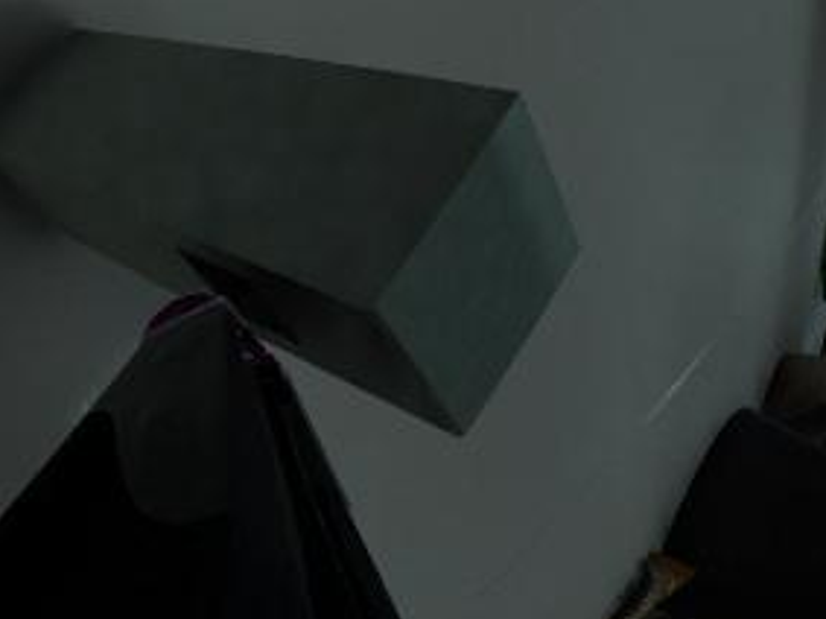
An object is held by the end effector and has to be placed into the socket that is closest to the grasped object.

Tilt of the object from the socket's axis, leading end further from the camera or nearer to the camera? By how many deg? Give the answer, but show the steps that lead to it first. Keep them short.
If it were straight, the object would be seen about 80° from end-on
It's seen about 90° from end-on
Its back end leans 90 - 80 = 10° further from the camera, so its leading end points nearer to the camera
=> 10 deg nearer
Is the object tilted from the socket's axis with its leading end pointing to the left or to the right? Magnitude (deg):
9 deg right
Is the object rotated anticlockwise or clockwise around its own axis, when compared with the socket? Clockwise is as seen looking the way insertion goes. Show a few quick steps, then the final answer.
Across its leading end, its midline runs from (221, 300) to (275, 359)
Matched to the socket, that would run from (224, 303) to (272, 355)
So it's rolled about 8° clockwise
=> Clockwise
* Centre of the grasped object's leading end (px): (247, 328)
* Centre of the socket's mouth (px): (238, 296)
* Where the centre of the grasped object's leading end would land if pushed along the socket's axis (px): (260, 312)
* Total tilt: 14 deg
